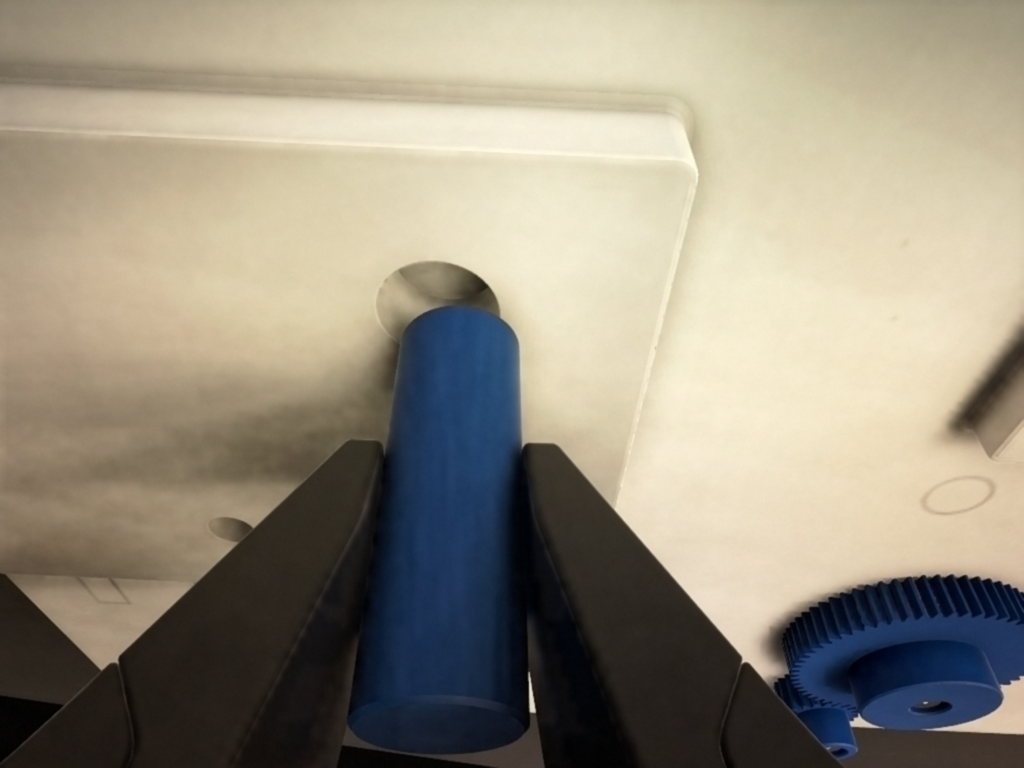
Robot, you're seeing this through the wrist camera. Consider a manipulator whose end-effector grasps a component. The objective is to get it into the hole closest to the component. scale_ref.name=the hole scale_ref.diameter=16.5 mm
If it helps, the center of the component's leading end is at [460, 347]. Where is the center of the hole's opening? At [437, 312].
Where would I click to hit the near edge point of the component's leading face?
[467, 303]

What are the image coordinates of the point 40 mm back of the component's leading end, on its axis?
[444, 632]

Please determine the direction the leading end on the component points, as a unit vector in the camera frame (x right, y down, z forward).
[-0.01, -0.74, 0.67]

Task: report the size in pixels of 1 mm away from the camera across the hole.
5.6

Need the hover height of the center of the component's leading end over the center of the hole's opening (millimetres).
2.7 mm

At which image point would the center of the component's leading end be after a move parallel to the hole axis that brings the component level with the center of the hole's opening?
[461, 334]

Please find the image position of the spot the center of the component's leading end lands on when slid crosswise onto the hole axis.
[435, 325]

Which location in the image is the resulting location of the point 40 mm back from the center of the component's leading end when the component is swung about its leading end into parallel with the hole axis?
[425, 626]

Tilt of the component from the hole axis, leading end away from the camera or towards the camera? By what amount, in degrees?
towards, 2°

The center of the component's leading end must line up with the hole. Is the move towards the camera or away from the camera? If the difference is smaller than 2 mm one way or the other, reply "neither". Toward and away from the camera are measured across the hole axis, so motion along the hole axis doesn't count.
towards
